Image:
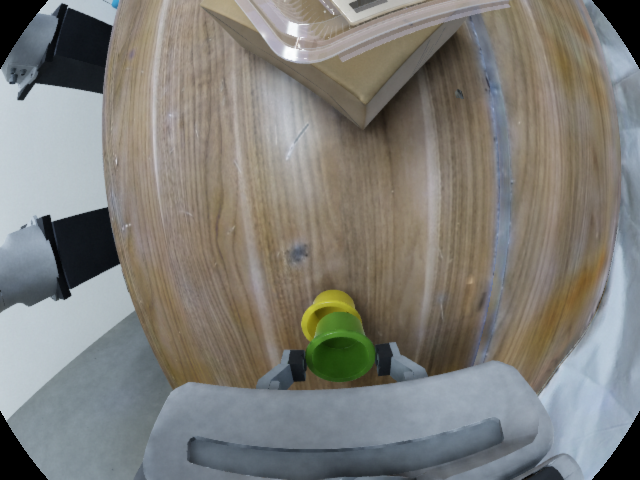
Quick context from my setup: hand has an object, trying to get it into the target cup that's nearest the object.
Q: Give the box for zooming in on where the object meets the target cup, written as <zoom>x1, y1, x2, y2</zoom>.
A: <zoom>270, 250, 400, 380</zoom>
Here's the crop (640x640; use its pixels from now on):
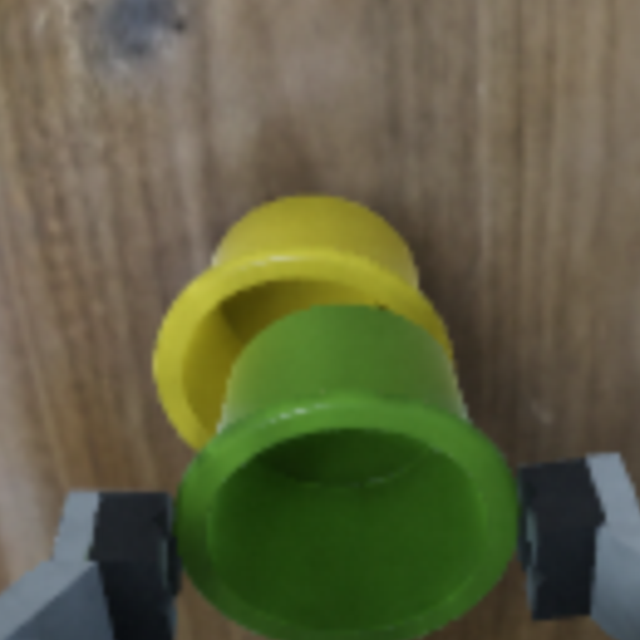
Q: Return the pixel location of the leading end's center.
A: [342, 398]
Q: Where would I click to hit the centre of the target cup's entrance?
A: [302, 383]
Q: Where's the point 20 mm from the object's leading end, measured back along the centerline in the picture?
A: [344, 471]
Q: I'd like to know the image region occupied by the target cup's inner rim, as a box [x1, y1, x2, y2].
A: [182, 280, 424, 474]
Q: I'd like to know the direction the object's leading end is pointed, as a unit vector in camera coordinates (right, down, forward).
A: [0.05, -0.25, 0.97]
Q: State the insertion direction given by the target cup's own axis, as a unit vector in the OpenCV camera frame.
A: [0.11, -0.26, 0.96]
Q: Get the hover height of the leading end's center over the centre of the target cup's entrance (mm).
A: 13.0
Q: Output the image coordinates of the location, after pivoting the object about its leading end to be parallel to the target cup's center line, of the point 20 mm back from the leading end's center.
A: [337, 471]
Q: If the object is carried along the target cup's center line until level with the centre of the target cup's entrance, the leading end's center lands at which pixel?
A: [345, 356]
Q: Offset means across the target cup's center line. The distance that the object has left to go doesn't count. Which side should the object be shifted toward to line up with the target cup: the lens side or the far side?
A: the far side
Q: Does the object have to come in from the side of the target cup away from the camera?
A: No
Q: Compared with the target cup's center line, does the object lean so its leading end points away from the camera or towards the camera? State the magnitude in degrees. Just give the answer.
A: 1° away
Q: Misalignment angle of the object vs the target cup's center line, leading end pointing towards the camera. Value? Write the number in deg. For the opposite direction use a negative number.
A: -1
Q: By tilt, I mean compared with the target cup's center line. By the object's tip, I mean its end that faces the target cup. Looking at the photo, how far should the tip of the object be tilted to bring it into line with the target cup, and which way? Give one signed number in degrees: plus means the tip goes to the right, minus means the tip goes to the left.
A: 3°
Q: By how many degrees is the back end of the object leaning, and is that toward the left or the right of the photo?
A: 3°, toward the right.
